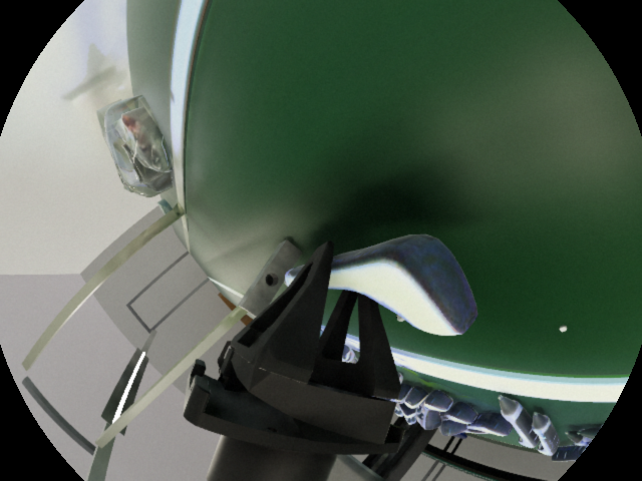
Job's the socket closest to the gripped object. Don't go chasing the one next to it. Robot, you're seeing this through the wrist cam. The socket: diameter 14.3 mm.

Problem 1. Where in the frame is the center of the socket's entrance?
(271, 279)
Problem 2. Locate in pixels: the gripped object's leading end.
(285, 281)
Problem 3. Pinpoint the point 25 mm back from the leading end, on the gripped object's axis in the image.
(293, 280)
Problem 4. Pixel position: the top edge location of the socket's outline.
(271, 272)
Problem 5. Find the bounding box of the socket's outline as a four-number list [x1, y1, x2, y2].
[265, 272, 278, 286]
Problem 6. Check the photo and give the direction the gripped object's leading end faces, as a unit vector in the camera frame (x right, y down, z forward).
[-0.43, 0.20, 0.88]
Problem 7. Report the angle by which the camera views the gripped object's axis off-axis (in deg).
17.2
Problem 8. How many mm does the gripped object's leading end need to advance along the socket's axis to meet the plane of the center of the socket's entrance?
Can't tell exactly at this size: probably 12 to 39 mm. A closer look would settle it.
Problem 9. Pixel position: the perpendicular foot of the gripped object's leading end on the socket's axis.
(277, 278)
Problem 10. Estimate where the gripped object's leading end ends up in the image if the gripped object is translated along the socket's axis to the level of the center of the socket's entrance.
(279, 282)
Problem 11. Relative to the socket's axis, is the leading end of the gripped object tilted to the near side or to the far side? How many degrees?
2.0° to the far side
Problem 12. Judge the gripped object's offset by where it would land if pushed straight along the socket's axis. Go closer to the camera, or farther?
Closer.
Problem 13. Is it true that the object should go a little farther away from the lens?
No
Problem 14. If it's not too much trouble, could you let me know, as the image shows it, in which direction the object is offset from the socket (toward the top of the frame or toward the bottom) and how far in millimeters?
Toward the bottom of the frame, 3.7 mm
